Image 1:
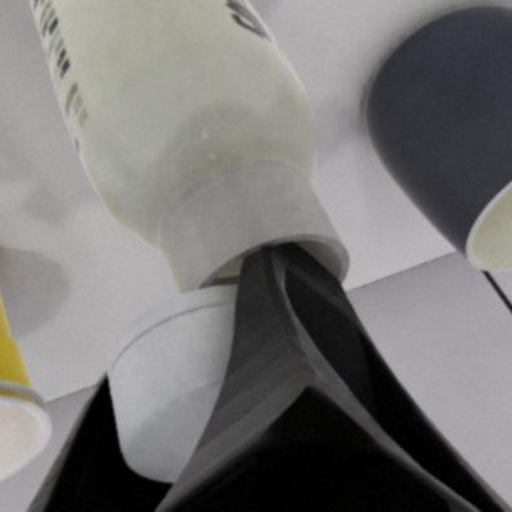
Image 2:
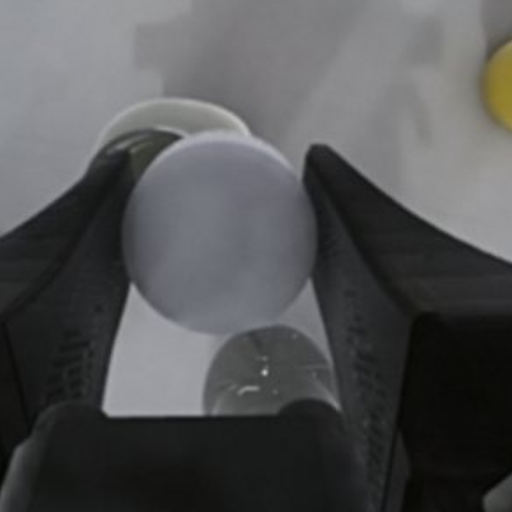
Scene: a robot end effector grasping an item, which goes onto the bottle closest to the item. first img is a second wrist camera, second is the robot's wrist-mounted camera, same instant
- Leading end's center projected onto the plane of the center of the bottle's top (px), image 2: (221, 214)
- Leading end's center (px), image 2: (220, 216)
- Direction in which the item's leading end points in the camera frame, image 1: [-0.23, -0.64, 0.73]
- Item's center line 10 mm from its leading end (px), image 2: (220, 229)
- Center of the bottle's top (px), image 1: (270, 291)
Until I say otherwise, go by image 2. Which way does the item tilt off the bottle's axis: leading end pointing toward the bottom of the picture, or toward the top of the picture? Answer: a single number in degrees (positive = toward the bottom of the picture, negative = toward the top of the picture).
-6
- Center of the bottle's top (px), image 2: (150, 200)
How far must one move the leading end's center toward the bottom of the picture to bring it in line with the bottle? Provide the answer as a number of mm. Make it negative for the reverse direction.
-3.1
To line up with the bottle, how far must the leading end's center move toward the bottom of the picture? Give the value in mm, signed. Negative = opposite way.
-3.1
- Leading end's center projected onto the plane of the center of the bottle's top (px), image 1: (202, 336)
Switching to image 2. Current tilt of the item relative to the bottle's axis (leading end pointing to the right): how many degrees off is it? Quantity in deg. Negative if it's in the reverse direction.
-1
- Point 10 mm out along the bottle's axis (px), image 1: (291, 335)
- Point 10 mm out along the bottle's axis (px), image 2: (142, 206)
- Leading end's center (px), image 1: (206, 349)
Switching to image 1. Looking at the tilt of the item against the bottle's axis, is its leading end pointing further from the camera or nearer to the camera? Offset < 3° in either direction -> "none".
Further
